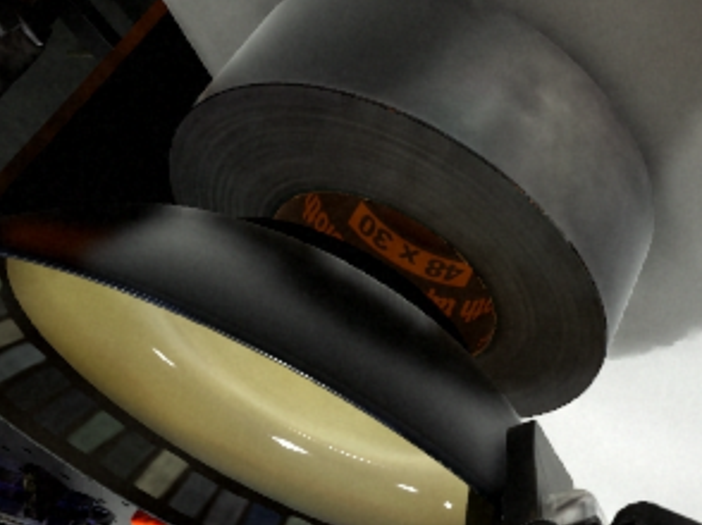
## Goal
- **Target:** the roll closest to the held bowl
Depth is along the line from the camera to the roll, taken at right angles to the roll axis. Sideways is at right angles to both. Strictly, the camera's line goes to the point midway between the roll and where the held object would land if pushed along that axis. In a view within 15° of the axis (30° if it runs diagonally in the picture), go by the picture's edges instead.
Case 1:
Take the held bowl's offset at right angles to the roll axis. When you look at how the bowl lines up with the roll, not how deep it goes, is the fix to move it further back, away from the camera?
No
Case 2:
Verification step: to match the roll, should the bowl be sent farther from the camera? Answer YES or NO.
NO
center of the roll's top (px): (381, 285)
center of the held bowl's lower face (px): (337, 326)
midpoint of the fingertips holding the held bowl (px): (522, 460)
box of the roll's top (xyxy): [167, 83, 606, 421]
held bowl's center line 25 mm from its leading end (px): (300, 391)
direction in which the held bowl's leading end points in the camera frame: [0.38, -0.82, 0.43]
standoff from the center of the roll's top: 16 mm
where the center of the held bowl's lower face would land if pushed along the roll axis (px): (358, 289)
